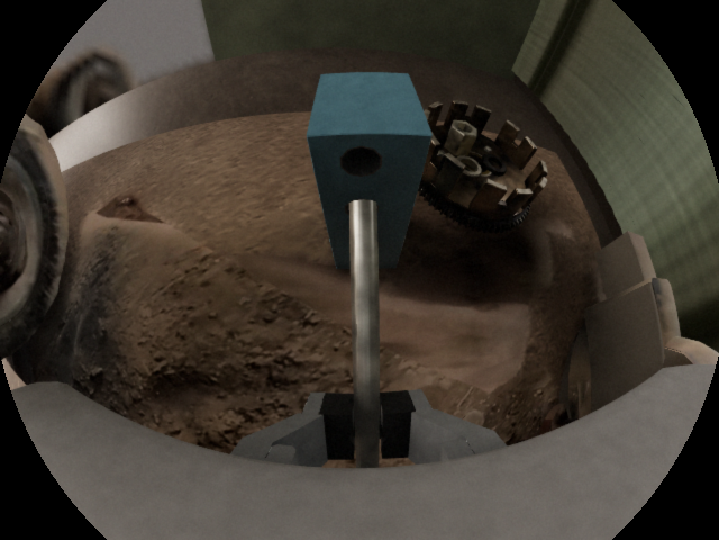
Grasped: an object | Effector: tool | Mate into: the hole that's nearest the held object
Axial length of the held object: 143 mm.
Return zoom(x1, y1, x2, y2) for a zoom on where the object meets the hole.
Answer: zoom(270, 130, 510, 370)
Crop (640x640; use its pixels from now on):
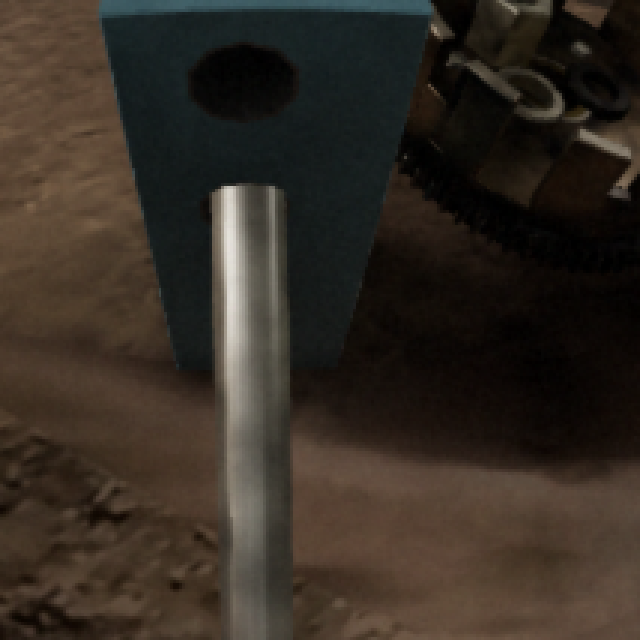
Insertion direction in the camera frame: [-0.02, -0.92, 0.39]
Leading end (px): (248, 195)
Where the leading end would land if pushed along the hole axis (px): (244, 82)
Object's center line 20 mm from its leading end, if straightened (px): (252, 347)
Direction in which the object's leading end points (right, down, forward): [-0.02, -1.00, 0.01]
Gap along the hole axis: 19.8 mm
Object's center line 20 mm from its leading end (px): (252, 364)
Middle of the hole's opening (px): (243, 84)

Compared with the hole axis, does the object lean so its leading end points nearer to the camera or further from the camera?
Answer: Nearer

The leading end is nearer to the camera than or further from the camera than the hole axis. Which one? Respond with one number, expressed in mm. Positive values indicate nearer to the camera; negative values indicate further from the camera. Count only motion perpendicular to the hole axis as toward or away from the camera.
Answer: +0.3
